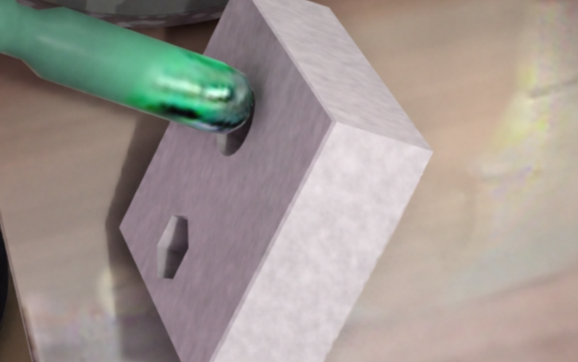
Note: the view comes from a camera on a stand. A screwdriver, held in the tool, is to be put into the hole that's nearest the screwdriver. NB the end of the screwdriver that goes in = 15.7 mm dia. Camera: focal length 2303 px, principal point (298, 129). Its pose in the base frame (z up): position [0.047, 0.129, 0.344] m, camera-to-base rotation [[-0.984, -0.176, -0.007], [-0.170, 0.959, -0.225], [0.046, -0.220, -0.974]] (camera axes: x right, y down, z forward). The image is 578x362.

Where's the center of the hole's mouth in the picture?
(235, 119)

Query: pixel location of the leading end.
(241, 106)

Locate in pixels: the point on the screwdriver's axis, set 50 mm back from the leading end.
(40, 39)

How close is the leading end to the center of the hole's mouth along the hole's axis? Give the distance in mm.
2 mm

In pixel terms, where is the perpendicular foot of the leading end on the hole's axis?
(227, 117)

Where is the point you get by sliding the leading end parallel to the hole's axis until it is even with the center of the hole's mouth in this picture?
(249, 108)

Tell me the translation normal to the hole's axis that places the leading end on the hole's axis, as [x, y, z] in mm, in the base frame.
[2.7, 1.7, -5.2]

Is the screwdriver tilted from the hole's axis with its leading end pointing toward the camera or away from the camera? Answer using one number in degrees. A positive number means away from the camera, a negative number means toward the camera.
3

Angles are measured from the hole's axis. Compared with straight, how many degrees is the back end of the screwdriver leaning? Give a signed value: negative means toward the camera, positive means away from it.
-3°

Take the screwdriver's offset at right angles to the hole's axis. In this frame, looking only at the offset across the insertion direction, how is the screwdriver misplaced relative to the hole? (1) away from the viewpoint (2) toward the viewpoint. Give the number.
2

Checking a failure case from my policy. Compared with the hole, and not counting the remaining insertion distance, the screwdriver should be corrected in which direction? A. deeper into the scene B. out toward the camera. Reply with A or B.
A

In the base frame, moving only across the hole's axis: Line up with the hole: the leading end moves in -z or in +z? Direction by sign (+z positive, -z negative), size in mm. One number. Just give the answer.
-5

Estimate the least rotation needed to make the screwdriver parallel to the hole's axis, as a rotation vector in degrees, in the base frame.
[0, 3, 1]

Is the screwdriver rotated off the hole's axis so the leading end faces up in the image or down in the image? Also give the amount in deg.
down, 1°

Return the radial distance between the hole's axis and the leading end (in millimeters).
6 mm
